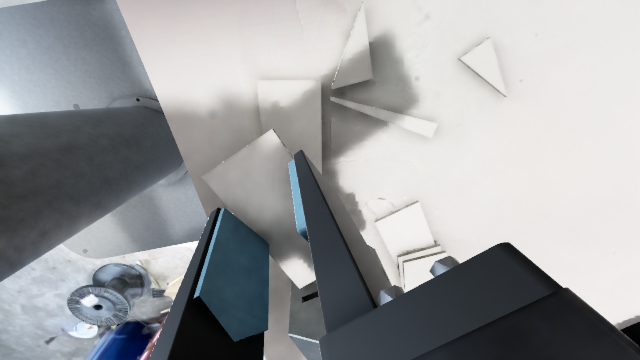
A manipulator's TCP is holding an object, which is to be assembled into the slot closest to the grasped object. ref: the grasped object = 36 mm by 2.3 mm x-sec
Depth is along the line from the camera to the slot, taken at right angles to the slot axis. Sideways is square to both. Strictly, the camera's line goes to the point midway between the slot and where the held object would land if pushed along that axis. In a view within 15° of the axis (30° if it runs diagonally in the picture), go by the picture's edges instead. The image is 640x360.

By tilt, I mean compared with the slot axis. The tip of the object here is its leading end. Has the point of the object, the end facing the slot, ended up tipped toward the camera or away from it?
Toward the camera

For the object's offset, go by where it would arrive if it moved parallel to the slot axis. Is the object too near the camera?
No

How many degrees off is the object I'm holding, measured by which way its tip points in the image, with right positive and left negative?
7.4°
